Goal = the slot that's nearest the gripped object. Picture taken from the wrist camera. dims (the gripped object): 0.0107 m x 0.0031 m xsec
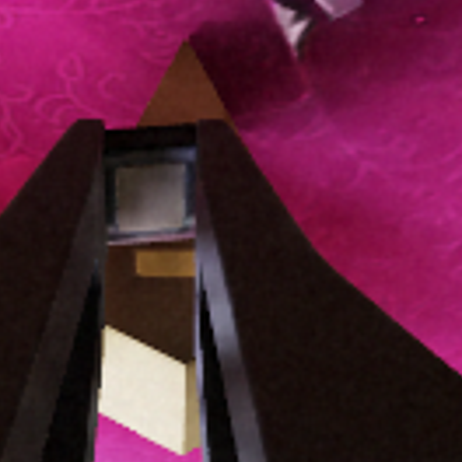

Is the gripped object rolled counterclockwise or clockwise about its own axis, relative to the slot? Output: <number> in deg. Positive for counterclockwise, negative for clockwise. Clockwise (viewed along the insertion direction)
7.2
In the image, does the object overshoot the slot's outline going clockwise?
No.
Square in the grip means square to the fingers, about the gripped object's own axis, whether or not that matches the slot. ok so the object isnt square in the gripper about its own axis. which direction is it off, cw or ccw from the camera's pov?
ccw
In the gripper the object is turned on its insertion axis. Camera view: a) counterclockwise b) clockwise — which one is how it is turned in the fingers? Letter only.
a
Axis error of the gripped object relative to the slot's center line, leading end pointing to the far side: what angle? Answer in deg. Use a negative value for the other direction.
-0.8
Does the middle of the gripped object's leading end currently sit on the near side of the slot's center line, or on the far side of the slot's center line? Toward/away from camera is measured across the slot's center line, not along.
near side
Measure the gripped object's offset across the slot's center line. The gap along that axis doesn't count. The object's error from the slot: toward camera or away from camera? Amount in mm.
Toward camera, 2.2 mm.
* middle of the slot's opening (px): [185, 263]
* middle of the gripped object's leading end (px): [149, 233]
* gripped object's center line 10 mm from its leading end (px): [149, 174]
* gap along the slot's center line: 8.9 mm
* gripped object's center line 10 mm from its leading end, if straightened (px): [148, 175]
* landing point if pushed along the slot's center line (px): [150, 278]
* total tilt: 0.9°
